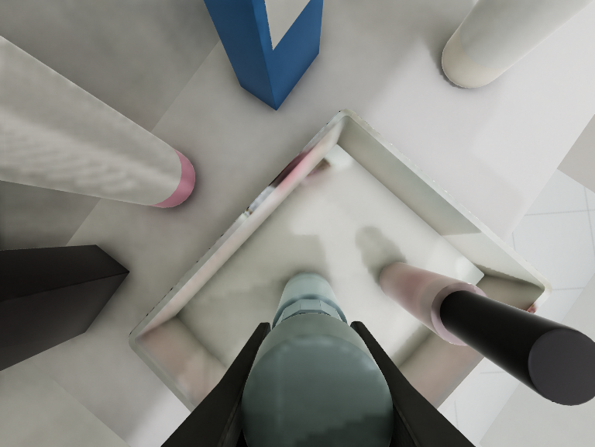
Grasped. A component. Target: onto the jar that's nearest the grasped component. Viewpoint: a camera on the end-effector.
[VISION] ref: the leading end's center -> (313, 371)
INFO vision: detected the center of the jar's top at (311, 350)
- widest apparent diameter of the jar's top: 85 px
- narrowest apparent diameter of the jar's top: 81 px
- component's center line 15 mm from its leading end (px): (316, 413)
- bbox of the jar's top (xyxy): [270, 309, 351, 393]
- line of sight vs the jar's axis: 32°
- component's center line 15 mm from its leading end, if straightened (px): (316, 413)
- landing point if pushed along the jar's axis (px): (311, 345)

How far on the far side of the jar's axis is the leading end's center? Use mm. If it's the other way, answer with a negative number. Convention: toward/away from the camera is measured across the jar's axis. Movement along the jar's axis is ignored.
-2.4

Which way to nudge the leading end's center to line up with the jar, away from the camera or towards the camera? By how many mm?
away, 2.4 mm
